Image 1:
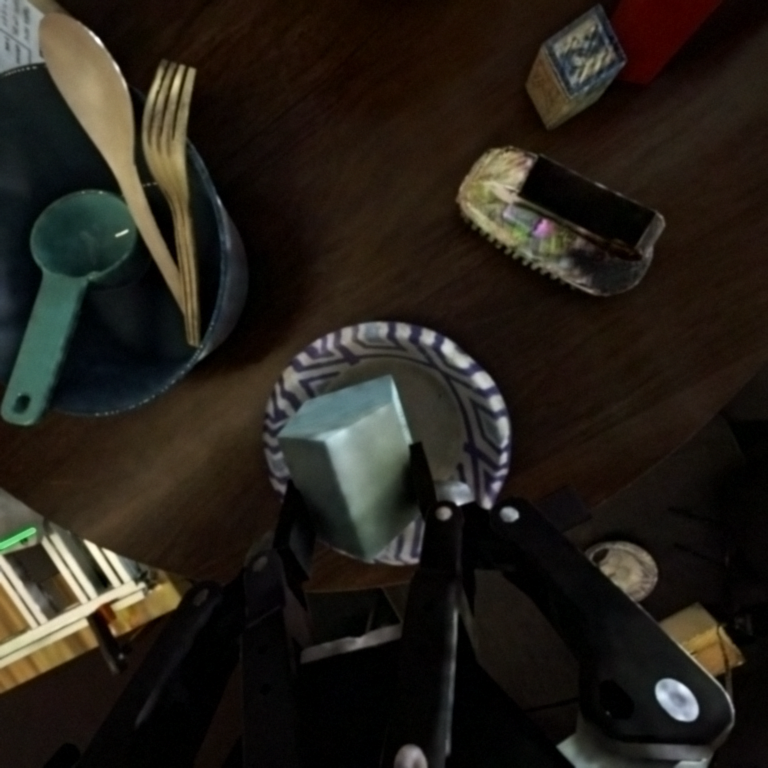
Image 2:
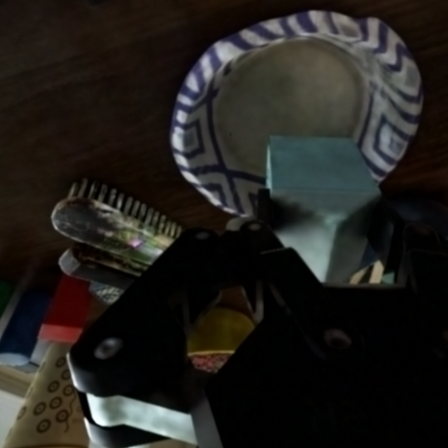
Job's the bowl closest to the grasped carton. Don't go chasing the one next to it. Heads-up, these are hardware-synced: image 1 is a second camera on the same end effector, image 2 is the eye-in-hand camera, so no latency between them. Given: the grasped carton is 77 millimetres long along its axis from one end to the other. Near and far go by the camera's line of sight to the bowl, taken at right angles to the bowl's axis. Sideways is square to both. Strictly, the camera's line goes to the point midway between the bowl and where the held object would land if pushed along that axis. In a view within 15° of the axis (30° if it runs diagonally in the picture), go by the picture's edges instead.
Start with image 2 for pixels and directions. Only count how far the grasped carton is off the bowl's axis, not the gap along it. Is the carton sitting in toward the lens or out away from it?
out
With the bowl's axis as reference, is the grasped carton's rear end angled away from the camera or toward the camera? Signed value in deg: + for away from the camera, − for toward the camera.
-8.0
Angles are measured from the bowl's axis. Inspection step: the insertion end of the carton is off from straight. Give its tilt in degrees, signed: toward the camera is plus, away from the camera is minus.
-8.0°
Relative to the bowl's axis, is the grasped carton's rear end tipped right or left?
left
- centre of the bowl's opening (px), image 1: (381, 451)
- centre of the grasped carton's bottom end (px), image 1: (362, 428)
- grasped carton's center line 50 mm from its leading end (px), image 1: (354, 469)
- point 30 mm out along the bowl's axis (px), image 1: (373, 472)
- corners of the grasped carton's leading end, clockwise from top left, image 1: (305, 399), (391, 373), (416, 455), (335, 478)
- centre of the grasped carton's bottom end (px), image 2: (306, 172)
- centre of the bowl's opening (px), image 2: (300, 143)
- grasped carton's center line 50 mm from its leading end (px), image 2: (317, 227)
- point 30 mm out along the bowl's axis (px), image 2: (309, 176)
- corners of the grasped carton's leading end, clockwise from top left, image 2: (267, 135), (352, 136), (339, 203), (265, 203)
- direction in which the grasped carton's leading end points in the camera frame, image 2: [-0.04, -0.59, 0.80]
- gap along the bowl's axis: 6 mm
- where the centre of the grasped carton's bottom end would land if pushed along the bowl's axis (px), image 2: (304, 165)
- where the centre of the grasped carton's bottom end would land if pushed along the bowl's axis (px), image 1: (364, 425)
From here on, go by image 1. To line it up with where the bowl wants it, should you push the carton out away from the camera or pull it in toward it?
Push out
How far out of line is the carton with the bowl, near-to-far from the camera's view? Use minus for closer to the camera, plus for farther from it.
-10 mm
